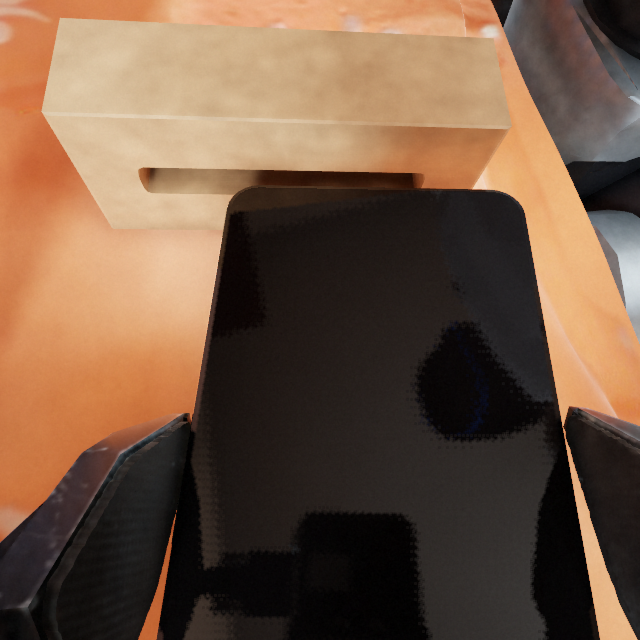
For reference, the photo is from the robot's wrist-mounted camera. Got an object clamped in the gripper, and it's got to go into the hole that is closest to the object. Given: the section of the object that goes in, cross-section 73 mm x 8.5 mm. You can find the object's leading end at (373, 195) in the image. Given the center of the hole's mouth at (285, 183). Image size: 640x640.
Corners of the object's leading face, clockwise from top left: (241, 181), (509, 186), (499, 208), (246, 202)
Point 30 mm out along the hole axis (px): (286, 285)
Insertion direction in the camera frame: [-0.04, -0.94, 0.34]
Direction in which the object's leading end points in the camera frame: [0.05, -0.90, 0.44]
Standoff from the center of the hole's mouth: 8 mm
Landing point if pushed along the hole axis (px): (370, 168)
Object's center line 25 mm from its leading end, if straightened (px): (380, 284)

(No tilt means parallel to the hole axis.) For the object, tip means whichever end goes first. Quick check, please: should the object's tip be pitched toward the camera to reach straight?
Yes

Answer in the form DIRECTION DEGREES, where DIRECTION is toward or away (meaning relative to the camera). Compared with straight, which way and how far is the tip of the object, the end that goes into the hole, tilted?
away 6

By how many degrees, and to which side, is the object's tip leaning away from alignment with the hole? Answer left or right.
4 degrees, right

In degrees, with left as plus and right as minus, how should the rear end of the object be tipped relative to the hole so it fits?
-4°

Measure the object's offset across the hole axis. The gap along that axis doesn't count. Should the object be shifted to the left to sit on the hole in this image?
Yes

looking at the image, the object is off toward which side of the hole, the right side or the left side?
the right side

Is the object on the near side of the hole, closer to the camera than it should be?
Yes

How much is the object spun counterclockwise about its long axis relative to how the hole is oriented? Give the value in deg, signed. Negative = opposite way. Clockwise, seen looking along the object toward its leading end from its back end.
6

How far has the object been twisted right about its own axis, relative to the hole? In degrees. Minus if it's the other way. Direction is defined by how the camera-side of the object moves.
-6
